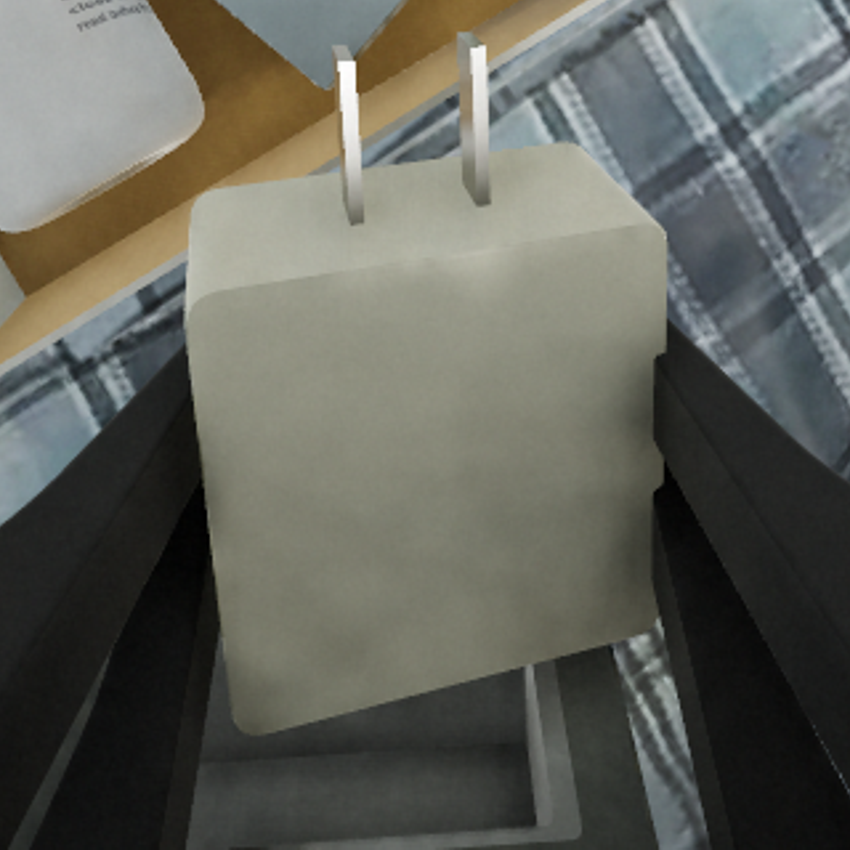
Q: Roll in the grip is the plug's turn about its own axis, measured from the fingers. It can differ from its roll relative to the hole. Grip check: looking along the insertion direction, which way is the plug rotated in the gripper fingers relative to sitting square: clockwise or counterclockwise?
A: Counterclockwise
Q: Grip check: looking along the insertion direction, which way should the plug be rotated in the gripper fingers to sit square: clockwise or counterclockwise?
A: Clockwise
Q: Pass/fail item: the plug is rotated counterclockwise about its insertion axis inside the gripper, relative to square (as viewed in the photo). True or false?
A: True
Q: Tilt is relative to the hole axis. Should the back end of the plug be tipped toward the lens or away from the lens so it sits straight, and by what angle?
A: Toward the lens, 3°
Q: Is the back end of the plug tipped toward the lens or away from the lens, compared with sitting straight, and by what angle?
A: Away from the lens, 3°
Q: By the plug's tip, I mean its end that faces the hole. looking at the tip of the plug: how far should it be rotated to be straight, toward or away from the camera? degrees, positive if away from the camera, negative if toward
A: +3°
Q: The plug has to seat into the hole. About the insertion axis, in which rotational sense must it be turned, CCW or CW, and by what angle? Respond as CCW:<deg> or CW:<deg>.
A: CW:11
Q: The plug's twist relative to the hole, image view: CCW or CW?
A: CCW
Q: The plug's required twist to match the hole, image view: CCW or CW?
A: CW
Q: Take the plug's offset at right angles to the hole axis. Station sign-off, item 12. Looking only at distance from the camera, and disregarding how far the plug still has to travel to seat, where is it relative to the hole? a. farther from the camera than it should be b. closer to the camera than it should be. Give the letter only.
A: a
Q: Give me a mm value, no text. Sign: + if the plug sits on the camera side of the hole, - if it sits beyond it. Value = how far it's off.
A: -2
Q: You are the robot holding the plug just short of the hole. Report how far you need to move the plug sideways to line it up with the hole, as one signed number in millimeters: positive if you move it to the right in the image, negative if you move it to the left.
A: -13 mm
